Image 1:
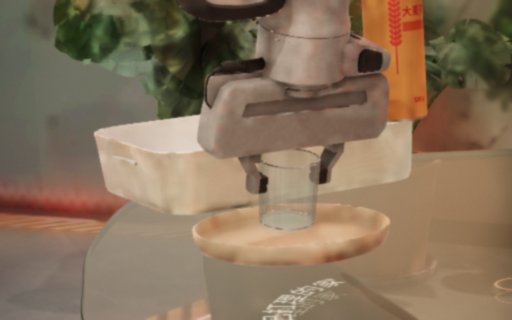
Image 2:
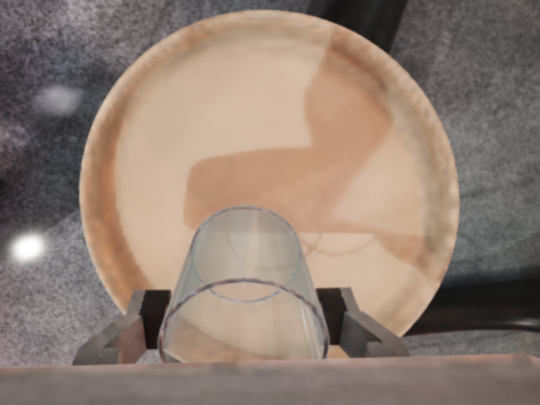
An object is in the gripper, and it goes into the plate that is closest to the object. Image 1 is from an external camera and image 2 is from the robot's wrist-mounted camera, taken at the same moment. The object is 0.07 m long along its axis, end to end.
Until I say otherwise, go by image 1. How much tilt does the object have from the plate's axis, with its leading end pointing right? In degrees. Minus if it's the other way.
-5
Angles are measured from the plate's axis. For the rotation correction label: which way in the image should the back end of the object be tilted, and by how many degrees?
Left, 5°
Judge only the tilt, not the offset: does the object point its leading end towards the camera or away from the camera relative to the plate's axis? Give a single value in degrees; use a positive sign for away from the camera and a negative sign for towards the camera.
+8
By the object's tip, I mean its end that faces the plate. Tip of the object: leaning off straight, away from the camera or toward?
Away
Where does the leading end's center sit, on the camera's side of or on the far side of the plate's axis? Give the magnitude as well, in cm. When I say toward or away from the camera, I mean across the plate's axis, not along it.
Camera's side, 2.13 cm
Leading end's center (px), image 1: [286, 224]
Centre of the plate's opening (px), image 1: [290, 224]
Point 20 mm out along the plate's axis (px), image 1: [289, 204]
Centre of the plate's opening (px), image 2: [273, 219]
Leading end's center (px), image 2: [246, 252]
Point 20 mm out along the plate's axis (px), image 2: [276, 230]
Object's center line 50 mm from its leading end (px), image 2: [245, 314]
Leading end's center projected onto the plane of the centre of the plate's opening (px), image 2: [246, 248]
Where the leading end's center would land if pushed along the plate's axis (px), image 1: [287, 228]
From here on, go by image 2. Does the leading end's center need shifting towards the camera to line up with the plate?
Yes
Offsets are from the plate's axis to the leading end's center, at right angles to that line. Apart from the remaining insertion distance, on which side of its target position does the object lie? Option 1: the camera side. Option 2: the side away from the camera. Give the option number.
2
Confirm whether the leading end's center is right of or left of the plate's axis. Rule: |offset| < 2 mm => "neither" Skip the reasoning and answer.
Left
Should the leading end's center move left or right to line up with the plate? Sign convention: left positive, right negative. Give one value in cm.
-1.57
